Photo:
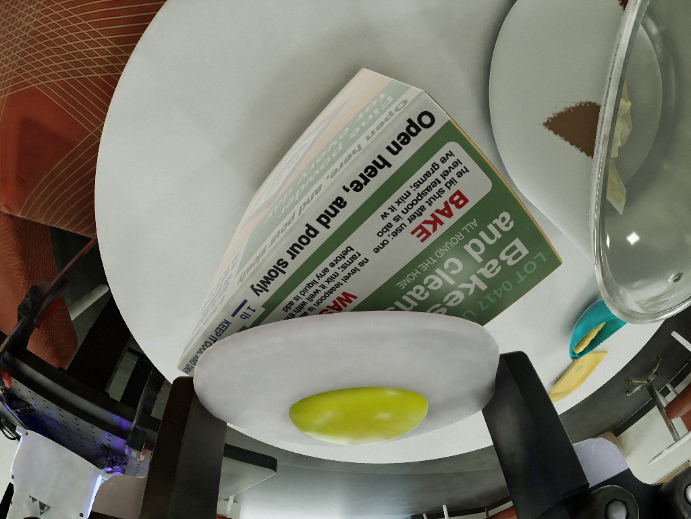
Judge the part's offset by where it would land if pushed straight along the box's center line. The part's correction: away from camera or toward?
Toward the camera.
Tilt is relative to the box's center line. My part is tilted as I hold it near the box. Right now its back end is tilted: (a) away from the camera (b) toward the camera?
a
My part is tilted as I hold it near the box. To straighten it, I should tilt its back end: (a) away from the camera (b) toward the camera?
b
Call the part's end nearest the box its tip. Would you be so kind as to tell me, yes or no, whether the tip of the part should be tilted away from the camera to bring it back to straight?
Yes
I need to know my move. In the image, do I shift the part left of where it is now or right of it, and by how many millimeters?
Left of it, 1.0 mm
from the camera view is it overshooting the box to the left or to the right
to the right
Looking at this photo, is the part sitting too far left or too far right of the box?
It's sitting too far right.
